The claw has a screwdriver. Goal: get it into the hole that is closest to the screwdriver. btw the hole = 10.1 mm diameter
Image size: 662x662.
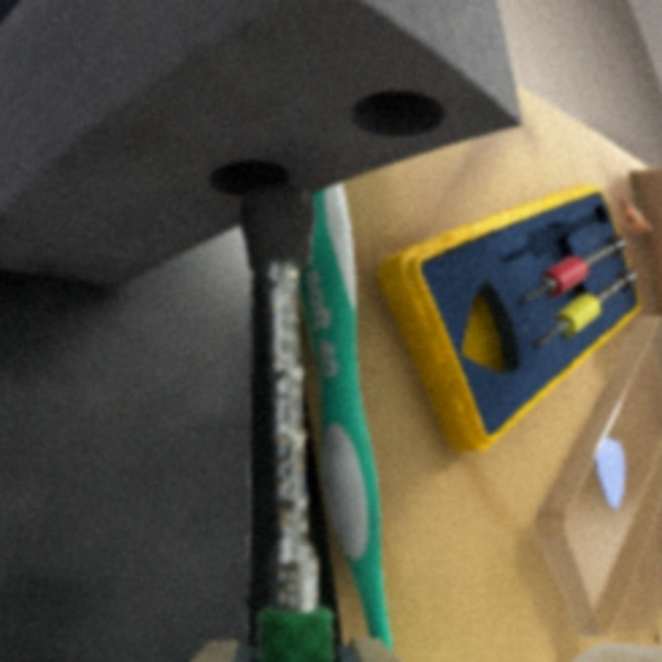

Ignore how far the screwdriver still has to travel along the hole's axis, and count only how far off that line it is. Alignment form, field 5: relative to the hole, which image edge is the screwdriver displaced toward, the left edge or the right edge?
Right edge

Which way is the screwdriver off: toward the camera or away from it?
Toward the camera, 3.1 mm.

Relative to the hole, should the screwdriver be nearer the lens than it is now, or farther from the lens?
Farther

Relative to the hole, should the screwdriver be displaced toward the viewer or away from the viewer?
Away from the viewer

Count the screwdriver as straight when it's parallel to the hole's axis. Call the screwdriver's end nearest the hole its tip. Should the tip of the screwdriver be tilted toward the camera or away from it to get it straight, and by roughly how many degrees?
Away from the camera, 7°

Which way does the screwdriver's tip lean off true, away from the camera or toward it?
Toward

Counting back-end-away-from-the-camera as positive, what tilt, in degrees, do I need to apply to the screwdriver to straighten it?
-7 degrees
